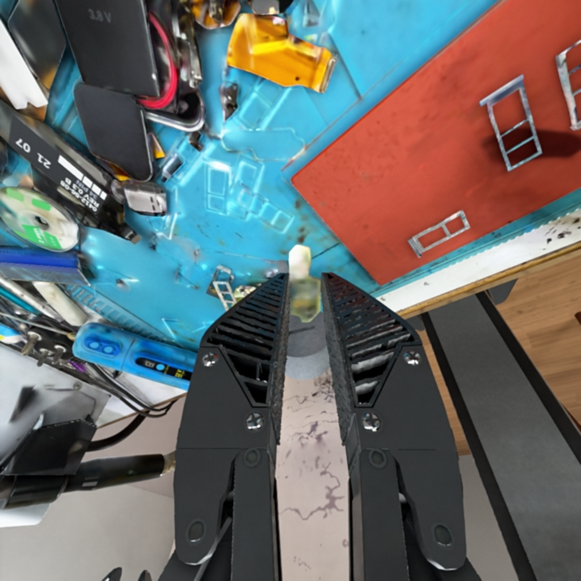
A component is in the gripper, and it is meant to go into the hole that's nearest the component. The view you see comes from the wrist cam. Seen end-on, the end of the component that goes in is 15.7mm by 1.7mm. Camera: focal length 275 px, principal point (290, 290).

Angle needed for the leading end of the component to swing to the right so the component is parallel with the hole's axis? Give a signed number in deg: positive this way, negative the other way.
-1

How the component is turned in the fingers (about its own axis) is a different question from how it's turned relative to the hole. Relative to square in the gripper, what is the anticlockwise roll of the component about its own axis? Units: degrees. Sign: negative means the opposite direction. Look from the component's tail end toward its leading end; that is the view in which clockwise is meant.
3

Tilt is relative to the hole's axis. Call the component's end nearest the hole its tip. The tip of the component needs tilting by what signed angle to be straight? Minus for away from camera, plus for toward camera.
-6°

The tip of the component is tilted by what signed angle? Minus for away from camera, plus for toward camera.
+6°

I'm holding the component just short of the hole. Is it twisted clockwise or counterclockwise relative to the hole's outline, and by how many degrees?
Clockwise, 8 degrees.

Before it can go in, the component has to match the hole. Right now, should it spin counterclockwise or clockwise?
counterclockwise
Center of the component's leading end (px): (307, 322)
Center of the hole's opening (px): (300, 330)
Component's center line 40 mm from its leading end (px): (296, 255)
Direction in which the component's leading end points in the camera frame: [0.15, 0.80, 0.58]
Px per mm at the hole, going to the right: 1.8
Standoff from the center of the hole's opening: 6.0 mm
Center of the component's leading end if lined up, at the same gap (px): (299, 322)
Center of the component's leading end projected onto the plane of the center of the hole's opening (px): (308, 329)
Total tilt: 6 deg
